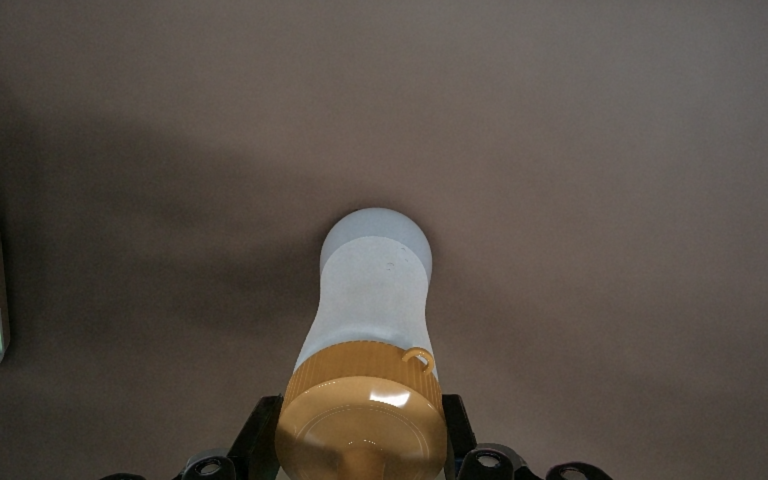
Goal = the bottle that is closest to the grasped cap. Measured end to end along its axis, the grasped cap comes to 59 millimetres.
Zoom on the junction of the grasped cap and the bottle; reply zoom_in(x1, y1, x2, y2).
zoom_in(190, 210, 460, 480)
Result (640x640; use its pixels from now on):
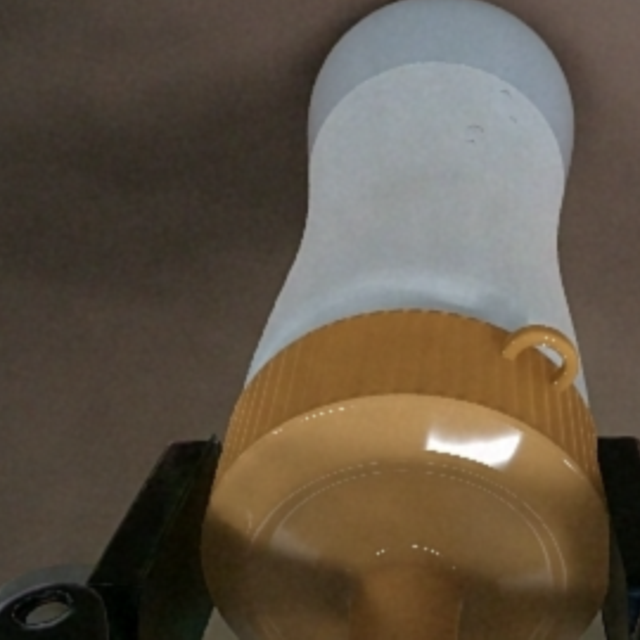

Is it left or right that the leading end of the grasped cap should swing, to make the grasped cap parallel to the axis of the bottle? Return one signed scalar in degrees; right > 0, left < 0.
1

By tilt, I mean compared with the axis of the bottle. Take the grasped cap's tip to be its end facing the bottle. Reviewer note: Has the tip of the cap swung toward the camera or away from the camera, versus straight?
The tip has swung 4° toward the camera.

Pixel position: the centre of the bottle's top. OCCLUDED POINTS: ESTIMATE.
(413, 445)

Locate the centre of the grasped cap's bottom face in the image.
(412, 464)

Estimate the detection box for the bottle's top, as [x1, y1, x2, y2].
[243, 294, 583, 582]

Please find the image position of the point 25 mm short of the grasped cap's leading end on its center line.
(404, 612)

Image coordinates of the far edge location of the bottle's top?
(401, 582)

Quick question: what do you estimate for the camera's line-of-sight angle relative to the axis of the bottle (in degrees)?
38°

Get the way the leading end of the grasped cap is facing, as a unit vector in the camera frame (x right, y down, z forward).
[0.00, -0.38, 0.93]

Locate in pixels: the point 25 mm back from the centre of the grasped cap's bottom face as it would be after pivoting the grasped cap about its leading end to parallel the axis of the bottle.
(400, 601)

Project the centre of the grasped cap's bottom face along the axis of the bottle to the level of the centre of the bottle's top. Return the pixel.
(414, 445)
